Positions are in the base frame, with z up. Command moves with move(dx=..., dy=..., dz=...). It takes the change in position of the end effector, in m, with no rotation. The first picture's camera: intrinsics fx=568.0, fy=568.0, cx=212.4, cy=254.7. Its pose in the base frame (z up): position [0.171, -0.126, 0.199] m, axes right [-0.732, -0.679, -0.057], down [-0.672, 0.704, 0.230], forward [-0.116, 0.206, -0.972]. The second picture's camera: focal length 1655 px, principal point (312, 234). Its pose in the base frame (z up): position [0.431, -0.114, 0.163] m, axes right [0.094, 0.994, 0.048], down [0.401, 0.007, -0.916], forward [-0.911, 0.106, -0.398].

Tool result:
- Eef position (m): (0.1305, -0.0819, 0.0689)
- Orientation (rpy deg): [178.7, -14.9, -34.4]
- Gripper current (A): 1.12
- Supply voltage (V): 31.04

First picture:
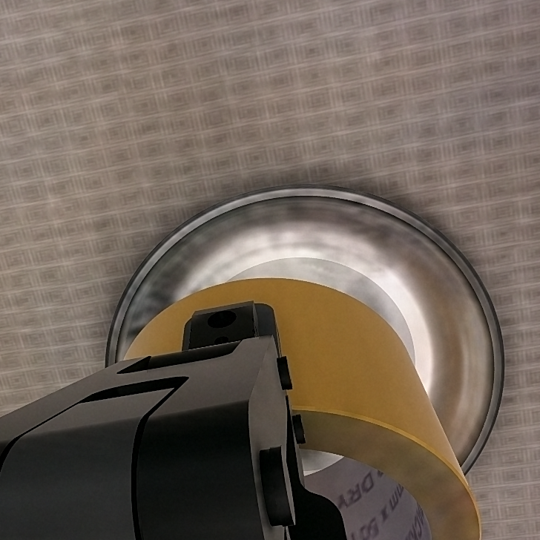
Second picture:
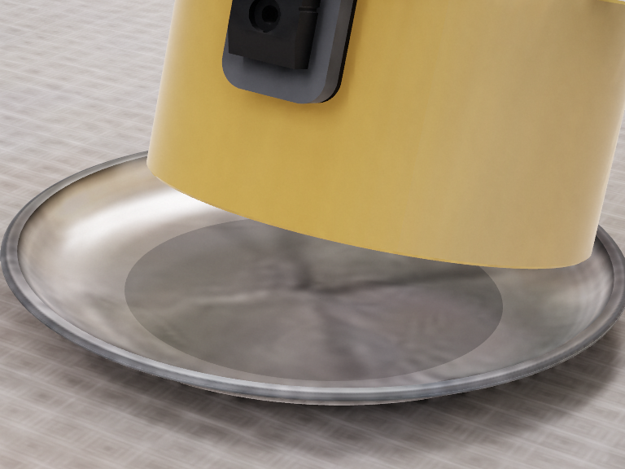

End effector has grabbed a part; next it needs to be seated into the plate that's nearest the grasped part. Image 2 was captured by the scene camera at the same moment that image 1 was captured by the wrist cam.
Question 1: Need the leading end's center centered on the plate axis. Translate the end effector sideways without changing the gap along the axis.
move(dx=-0.0086, dy=-0.0098, dz=0.0000)

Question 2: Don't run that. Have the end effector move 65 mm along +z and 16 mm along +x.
move(dx=0.0160, dy=0.0000, dz=0.0650)
